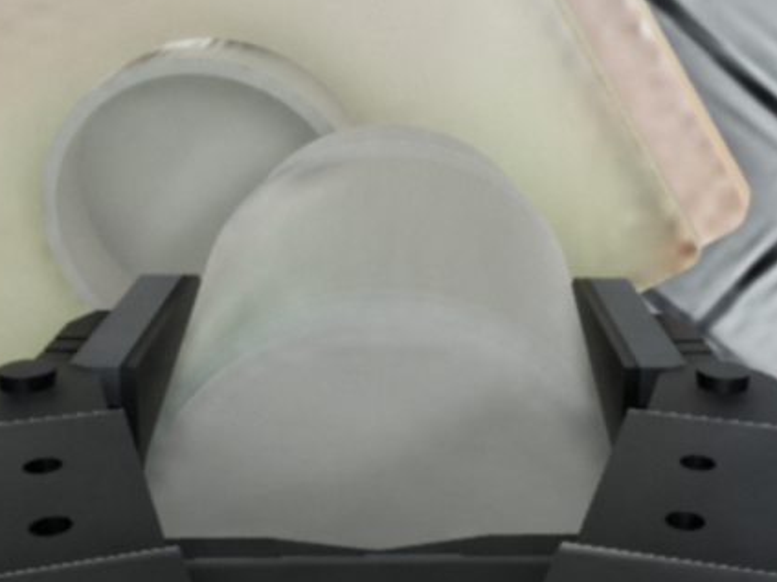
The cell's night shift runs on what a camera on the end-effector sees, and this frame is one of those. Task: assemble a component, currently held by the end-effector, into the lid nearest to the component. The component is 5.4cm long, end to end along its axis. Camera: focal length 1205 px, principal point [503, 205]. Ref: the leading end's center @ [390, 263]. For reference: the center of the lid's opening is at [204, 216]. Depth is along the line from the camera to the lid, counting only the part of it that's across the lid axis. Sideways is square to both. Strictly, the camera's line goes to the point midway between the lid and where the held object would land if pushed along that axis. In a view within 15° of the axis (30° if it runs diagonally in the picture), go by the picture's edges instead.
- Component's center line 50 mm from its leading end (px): [383, 495]
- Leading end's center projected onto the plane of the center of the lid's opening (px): [394, 242]

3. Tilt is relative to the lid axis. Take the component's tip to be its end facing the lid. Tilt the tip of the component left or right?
Right

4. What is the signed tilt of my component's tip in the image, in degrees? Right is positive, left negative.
-5°
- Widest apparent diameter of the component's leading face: 300 px
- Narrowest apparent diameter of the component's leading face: 263 px
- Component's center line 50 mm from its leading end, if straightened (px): [349, 462]
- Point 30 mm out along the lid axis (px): [147, 307]
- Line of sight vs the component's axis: 28 deg
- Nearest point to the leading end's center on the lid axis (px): [191, 236]

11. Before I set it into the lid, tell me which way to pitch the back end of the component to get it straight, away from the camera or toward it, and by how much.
Toward the camera by 3°

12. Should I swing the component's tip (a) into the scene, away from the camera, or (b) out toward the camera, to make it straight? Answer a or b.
a
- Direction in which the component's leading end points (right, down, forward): [-0.07, -0.43, 0.90]
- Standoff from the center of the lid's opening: 7.5 mm
